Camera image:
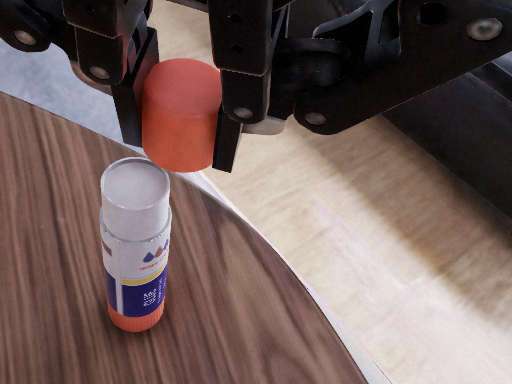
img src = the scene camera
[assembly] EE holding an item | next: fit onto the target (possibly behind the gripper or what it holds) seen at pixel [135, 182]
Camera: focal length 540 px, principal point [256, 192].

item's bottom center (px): [182, 142]
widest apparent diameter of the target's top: 69 px
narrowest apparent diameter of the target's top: 53 px
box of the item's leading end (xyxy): [141, 114, 222, 173]
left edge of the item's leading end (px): [141, 140]
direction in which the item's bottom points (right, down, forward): [-0.16, 0.61, 0.78]
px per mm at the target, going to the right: 2.9
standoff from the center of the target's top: 17.0 mm
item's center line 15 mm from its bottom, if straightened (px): [185, 110]
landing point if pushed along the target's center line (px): [179, 174]
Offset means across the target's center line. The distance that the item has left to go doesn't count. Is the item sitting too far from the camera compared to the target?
Yes
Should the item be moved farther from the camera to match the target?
No
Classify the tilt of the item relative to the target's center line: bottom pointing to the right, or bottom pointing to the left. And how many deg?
1° right
